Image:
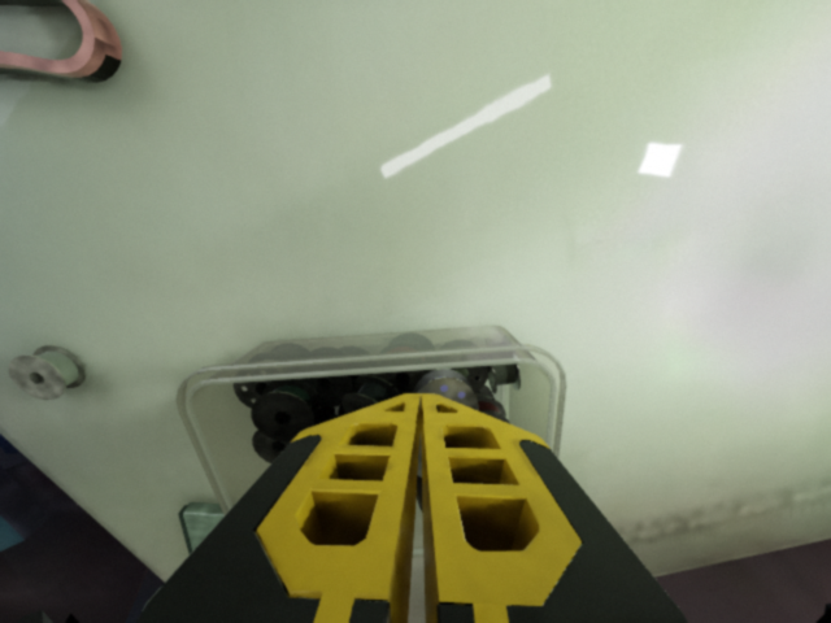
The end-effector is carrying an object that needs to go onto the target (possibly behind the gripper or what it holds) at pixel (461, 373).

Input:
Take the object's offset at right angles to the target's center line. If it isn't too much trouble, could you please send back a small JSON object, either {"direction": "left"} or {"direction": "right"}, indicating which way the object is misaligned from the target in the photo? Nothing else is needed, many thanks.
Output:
{"direction": "left"}
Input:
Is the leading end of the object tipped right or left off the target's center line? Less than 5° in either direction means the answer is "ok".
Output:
ok
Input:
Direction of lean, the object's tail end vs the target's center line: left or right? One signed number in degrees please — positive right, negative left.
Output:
3
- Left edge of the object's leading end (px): (413, 403)
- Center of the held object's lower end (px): (443, 397)
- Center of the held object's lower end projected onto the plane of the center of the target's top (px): (440, 375)
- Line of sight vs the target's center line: 33°
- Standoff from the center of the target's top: 0.0136 m
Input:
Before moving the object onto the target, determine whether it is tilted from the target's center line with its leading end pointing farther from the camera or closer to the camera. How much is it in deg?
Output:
13° farther
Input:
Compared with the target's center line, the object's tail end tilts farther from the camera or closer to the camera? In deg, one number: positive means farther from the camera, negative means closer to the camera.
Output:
-13
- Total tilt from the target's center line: 13°
